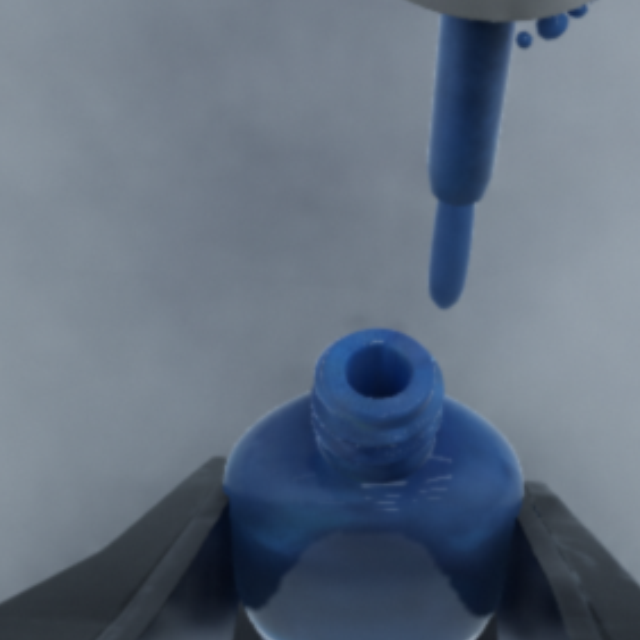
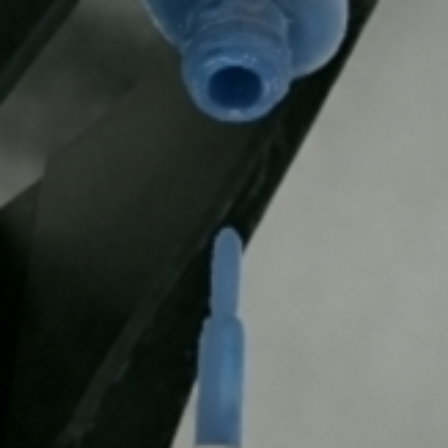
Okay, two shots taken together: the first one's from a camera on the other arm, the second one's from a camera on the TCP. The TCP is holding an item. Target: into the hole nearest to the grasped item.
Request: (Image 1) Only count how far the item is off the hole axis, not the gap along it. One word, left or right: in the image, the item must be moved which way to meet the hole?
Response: left
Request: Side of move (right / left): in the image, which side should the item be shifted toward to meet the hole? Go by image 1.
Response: Left
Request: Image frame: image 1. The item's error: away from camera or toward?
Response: Toward the camera.
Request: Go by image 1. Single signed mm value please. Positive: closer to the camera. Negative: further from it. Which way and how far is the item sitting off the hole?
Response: 4.8
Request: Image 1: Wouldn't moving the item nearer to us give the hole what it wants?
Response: No
